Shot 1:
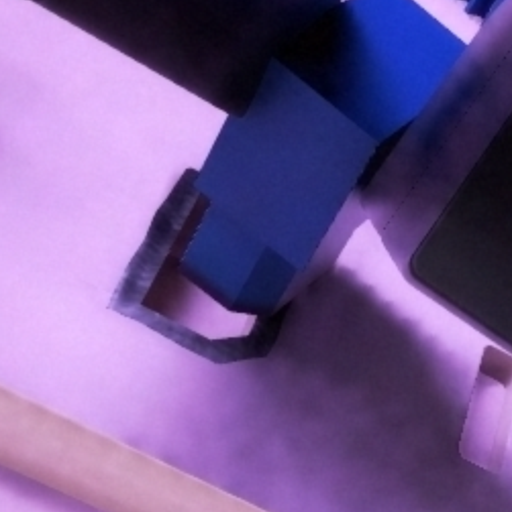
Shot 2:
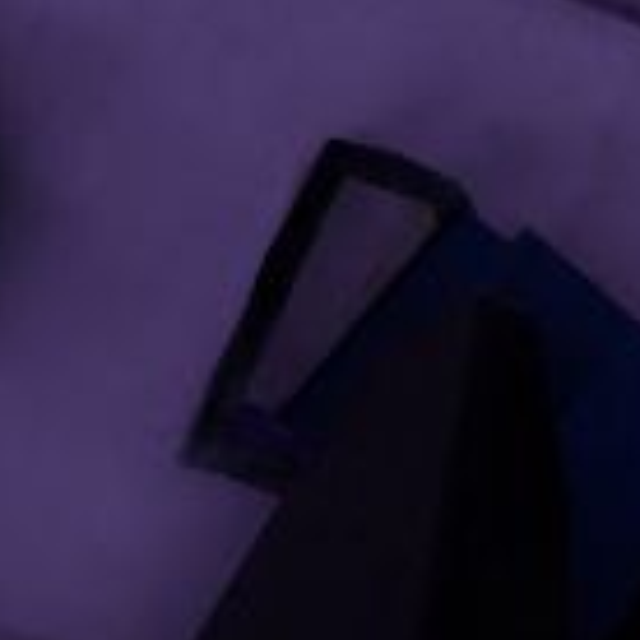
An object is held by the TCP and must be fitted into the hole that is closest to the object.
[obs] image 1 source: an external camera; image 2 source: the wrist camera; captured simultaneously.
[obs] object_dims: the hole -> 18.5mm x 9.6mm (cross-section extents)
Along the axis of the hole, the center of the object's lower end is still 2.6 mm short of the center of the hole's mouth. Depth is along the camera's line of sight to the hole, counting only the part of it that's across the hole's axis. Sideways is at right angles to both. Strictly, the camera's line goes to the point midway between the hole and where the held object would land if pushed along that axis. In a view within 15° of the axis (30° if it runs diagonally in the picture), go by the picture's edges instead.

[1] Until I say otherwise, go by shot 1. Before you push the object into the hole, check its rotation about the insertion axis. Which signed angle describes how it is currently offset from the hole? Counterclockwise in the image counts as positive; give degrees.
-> -17°
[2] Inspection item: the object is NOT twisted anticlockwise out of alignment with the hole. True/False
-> True
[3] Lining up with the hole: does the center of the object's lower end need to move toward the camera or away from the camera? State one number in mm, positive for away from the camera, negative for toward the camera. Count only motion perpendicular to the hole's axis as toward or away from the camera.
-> -1.3
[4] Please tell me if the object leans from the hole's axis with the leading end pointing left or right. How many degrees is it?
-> 1° right
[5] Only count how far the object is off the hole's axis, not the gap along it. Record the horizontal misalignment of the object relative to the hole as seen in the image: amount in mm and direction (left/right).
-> 3.1 mm right
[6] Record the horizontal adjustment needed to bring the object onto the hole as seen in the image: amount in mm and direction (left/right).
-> 3.1 mm left
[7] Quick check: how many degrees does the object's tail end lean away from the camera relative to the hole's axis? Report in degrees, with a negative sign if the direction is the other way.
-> 0
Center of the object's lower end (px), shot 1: (266, 260)
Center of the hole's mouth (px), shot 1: (220, 268)
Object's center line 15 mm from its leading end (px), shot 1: (331, 145)
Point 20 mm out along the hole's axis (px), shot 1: (307, 114)
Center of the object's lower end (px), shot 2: (413, 345)
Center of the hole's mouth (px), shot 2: (347, 330)
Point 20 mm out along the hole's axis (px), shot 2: (470, 471)
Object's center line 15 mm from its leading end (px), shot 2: (508, 447)
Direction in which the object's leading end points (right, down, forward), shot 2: [-0.34, -0.28, 0.90]
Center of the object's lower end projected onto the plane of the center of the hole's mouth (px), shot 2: (397, 329)
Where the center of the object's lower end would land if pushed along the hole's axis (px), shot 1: (255, 278)
